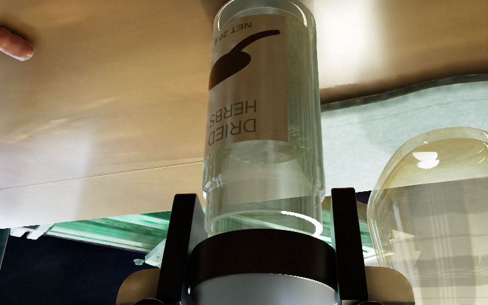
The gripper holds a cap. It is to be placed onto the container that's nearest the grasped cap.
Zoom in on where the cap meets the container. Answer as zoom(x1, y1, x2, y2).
zoom(120, 25, 400, 305)
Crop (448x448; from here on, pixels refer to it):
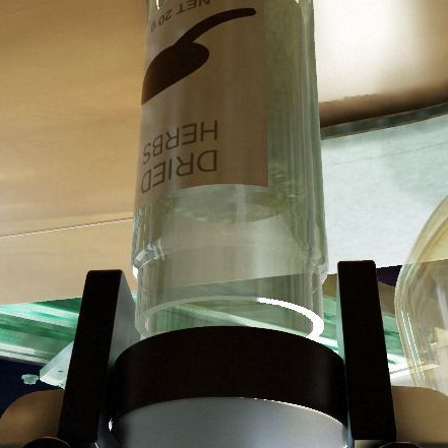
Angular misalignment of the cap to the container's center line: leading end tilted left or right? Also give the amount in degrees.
Right, 0.4°
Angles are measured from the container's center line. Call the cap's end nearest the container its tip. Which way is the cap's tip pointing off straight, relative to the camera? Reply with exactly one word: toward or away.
away
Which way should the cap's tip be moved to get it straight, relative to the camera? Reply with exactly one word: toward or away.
toward
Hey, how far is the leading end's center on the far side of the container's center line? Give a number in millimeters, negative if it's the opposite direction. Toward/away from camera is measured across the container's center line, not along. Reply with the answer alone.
-7.2
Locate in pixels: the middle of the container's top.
(228, 328)
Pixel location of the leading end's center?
(230, 375)
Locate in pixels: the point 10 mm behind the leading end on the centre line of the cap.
(229, 427)
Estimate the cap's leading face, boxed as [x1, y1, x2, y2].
[114, 324, 348, 415]
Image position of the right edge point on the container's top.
(324, 329)
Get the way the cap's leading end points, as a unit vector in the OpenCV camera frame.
[0.03, -0.82, 0.57]
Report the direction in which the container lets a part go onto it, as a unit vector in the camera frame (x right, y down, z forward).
[0.02, -0.89, 0.45]
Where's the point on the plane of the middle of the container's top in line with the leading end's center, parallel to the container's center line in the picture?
(230, 316)
